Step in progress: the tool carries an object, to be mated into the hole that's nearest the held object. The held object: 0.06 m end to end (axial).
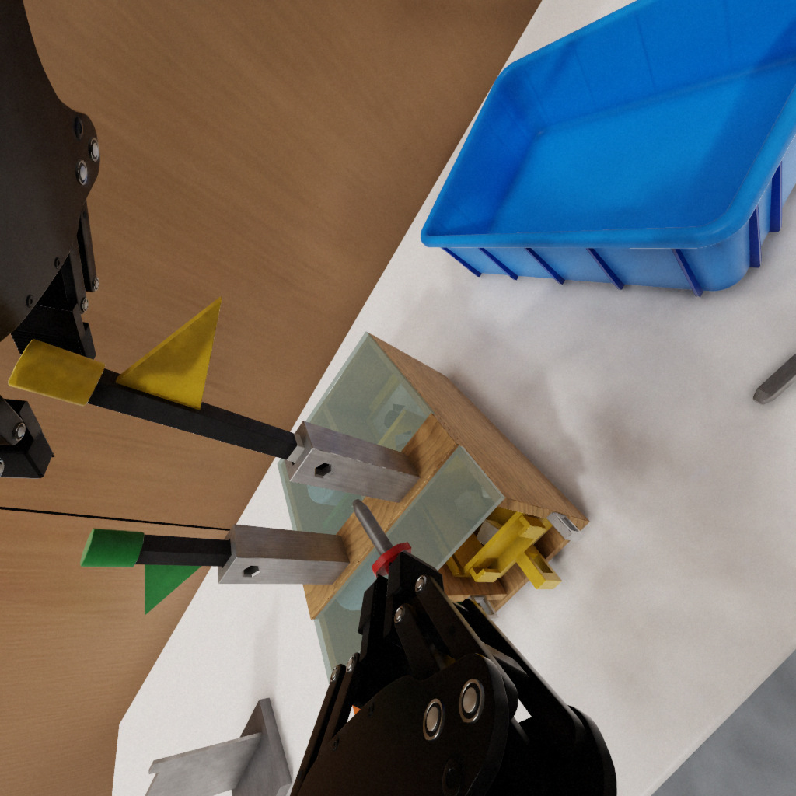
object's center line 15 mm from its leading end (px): (373, 530)
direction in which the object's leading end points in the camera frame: [-0.55, -0.62, 0.56]
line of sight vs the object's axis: 65 degrees
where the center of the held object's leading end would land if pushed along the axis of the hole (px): (341, 468)
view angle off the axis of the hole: 47 degrees

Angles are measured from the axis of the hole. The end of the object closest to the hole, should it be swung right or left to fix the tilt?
It should be swung right.
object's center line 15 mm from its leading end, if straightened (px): (367, 530)
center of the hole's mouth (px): (324, 470)
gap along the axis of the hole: 20.4 mm

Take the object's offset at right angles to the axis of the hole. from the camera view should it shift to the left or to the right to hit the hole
to the left

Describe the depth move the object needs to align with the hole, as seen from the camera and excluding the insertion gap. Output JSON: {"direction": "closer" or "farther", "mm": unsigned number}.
{"direction": "closer", "mm": 3.1}
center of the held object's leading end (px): (355, 501)
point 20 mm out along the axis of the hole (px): (336, 503)

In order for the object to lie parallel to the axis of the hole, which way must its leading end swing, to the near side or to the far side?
far side
